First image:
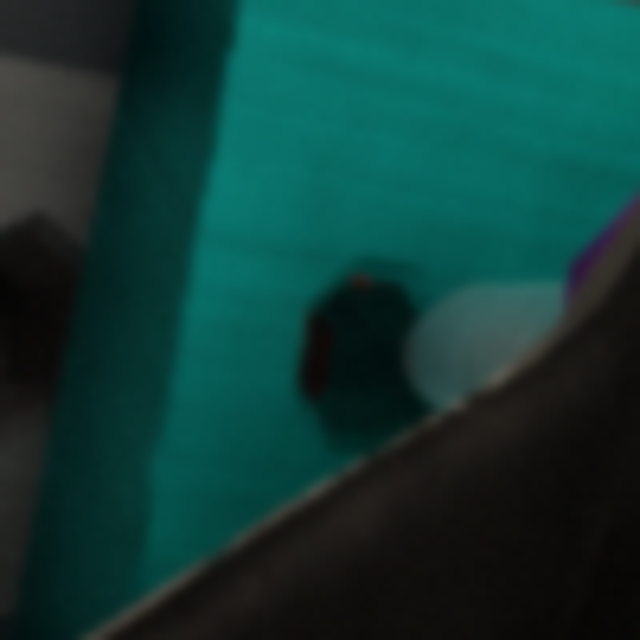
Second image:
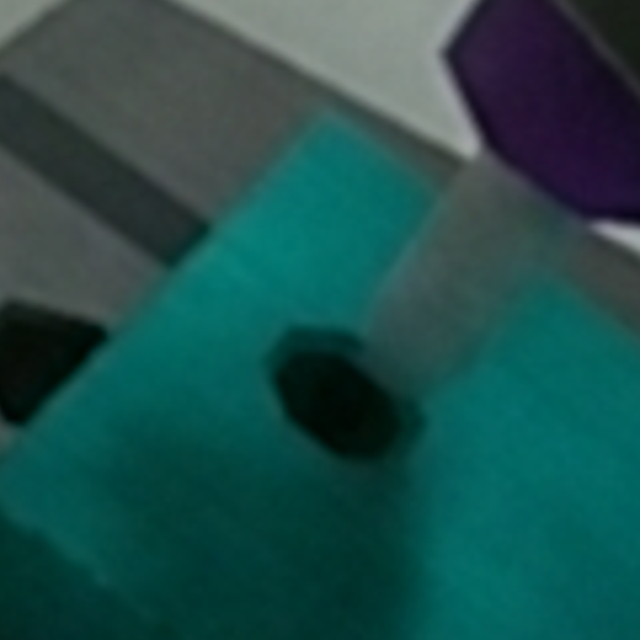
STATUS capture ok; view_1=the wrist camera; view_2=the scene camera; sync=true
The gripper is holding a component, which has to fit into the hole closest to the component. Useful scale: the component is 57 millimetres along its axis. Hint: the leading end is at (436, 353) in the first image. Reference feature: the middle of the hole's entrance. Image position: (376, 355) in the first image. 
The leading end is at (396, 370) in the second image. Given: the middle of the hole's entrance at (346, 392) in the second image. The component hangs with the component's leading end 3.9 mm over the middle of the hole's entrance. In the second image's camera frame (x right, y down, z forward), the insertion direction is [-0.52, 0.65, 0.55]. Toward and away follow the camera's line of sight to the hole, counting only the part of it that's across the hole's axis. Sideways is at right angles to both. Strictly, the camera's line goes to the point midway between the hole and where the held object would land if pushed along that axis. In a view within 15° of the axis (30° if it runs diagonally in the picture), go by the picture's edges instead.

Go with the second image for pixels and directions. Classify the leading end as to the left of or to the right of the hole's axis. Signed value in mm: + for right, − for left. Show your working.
Leading end at (396, 370), hole at (346, 392)
Gap along the axis ≈ 3.9 mm
Pushed straight in, it lands at (369, 406)
Its miss has a component of 27.0 px right
Scale that way ≈ 14.97 px/mm
Offset = 27.0 / 14.97 = 1.8 mm
=> 1.8

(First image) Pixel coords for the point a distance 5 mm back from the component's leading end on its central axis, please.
(483, 353)

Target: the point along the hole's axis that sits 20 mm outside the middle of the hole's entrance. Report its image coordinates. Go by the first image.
(575, 356)

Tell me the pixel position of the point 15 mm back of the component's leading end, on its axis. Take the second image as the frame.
(508, 218)

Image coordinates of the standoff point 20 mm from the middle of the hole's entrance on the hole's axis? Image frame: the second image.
(494, 191)

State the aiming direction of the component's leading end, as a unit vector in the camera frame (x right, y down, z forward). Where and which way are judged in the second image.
[-0.51, 0.66, 0.56]

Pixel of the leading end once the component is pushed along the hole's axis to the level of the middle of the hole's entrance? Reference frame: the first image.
(400, 353)
